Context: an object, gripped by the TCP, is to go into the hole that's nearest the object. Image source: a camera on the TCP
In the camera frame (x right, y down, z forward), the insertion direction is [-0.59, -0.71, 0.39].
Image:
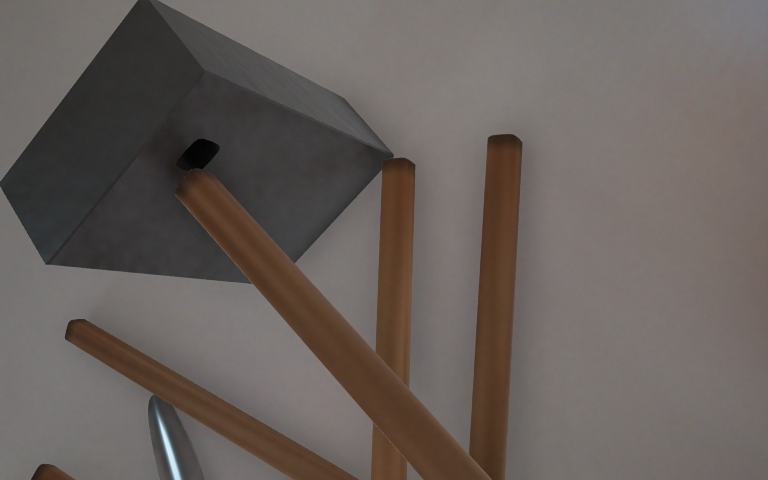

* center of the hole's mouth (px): (198, 155)
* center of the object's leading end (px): (191, 181)
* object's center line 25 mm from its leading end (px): (263, 262)
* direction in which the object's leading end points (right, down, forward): [-0.65, -0.66, 0.38]
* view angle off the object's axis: 55.7°
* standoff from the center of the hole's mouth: 2.2 mm
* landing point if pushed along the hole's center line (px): (186, 174)
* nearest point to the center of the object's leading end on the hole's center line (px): (203, 163)
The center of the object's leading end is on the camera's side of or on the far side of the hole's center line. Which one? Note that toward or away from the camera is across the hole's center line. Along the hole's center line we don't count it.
far side
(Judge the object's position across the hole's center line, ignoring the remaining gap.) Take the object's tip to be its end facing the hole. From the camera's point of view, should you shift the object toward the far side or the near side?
The near side
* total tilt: 5.0°
